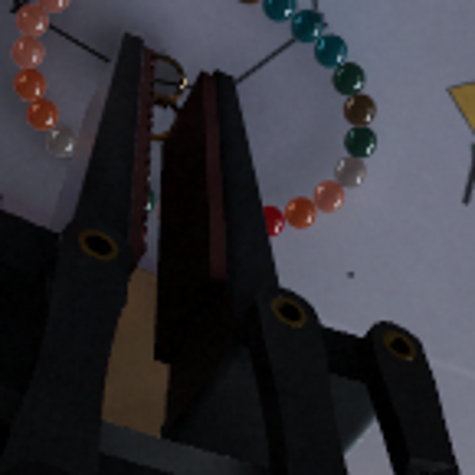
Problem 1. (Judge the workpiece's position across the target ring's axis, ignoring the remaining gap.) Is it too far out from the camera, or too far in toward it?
Too far out from the camera, 3 mm.
